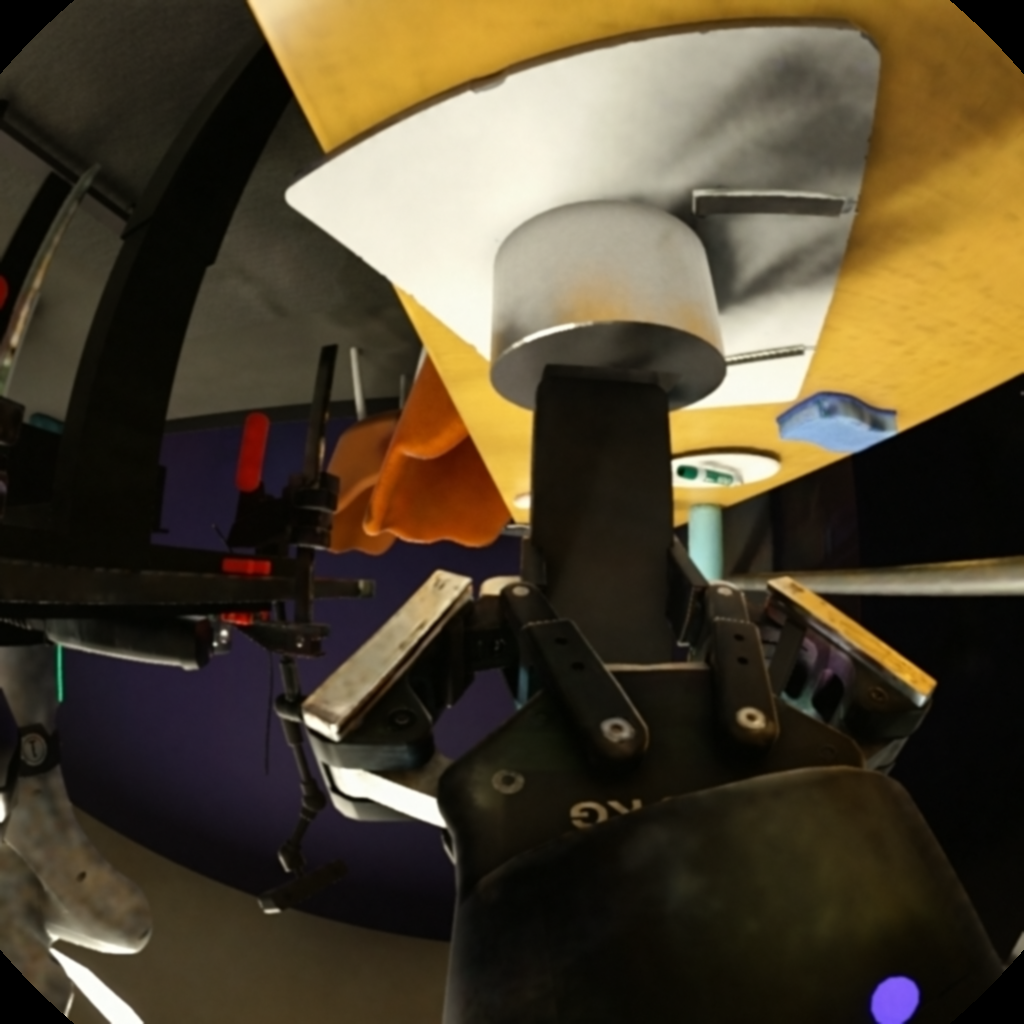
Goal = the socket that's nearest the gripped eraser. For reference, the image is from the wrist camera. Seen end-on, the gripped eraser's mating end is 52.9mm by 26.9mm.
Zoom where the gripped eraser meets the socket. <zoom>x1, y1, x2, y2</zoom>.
<zoom>420, 290, 890, 760</zoom>
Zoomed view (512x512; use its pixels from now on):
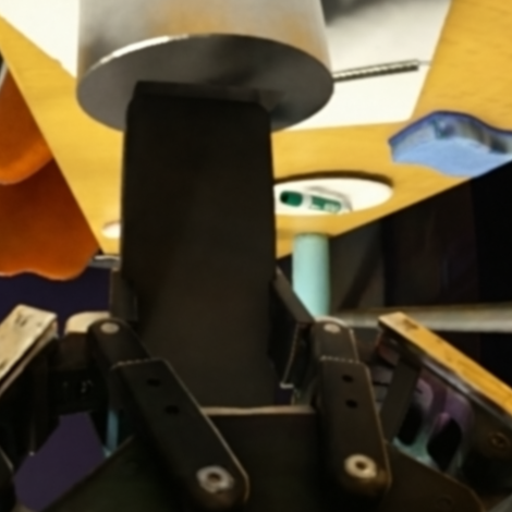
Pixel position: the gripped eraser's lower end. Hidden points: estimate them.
(193, 110)
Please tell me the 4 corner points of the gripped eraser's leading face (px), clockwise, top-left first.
(134, 91), (263, 101), (243, 128), (129, 121)
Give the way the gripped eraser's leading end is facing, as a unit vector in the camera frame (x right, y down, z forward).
[0.04, -0.98, 0.17]
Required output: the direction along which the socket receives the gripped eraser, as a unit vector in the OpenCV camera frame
[0.01, -0.99, 0.14]
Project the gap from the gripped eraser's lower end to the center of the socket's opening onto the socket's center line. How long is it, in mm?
2.1 mm
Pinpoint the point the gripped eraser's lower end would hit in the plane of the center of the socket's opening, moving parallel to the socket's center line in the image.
(193, 105)
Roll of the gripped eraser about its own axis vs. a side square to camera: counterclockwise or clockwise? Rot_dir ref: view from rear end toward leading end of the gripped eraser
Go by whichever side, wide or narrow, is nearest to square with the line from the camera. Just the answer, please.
Clockwise
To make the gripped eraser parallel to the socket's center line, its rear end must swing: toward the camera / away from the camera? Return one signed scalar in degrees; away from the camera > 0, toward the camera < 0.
2
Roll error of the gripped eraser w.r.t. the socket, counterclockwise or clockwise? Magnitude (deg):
Counterclockwise, 1 degree
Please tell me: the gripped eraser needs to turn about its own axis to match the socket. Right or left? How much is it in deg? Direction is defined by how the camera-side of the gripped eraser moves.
Right, 1 degree
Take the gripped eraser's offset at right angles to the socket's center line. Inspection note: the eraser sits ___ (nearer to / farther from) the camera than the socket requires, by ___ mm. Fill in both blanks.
Farther from, 3.9 mm
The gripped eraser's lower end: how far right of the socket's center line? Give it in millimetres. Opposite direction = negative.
-4.7
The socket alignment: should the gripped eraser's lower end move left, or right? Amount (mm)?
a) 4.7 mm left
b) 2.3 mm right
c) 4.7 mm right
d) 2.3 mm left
c
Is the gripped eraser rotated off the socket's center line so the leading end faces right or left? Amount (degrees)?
Right, 1 degree
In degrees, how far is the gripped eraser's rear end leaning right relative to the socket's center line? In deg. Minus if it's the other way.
-1
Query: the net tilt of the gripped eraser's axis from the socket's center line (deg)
2 degrees
